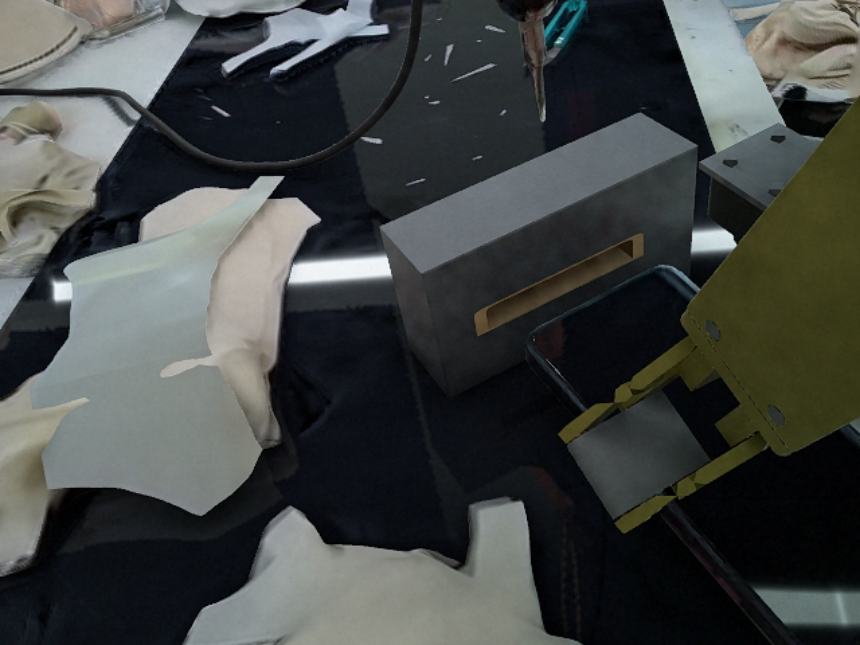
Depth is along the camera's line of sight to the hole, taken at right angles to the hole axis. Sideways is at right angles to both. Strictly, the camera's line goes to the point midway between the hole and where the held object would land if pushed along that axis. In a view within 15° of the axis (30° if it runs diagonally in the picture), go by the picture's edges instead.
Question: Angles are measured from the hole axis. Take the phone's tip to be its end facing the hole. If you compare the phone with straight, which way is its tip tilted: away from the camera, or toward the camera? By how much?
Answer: Toward the camera, 4 degrees

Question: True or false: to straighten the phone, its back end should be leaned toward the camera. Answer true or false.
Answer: true

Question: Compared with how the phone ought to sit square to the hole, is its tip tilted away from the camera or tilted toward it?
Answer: Toward it

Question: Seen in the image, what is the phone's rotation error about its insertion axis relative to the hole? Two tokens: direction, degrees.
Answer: anticlockwise 2

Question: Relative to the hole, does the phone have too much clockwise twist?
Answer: No.

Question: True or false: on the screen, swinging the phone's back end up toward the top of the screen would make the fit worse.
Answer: False

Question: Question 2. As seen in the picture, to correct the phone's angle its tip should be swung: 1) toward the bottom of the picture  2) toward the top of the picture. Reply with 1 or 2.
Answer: 1

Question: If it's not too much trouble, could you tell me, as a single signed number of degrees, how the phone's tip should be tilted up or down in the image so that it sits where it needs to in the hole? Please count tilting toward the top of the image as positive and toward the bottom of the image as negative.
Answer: -3°

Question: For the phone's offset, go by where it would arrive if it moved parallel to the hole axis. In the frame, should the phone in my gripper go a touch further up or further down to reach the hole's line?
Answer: down

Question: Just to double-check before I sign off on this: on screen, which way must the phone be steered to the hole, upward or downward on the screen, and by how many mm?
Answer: Downward, 1.9 mm
